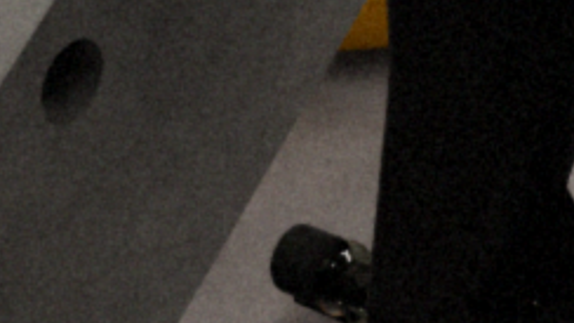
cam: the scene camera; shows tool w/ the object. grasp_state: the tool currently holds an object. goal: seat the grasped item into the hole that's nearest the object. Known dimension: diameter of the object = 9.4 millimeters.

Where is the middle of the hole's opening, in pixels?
(72, 82)
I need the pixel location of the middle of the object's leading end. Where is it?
(288, 255)
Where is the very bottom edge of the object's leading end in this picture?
(274, 288)
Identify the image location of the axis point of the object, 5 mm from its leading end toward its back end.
(326, 270)
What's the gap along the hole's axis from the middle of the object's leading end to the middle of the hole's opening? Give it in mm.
32 mm
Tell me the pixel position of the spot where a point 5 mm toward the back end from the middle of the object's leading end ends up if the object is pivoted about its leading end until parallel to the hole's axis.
(327, 274)
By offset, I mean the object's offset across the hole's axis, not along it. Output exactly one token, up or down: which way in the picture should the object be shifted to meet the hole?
up
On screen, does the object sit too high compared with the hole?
No
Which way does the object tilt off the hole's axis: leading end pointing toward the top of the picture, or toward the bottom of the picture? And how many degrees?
Down, 4.1°
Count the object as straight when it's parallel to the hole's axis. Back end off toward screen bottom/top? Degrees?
Toward screen top, 4.1°
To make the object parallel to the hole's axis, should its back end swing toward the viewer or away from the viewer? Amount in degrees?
Away, 8.5°
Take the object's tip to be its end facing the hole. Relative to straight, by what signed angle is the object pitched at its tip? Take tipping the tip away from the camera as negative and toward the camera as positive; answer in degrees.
-8.5°
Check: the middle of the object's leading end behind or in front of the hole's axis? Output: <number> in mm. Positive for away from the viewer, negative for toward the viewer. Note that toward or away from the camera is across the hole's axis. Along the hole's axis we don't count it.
5
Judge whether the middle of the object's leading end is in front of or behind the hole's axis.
Behind
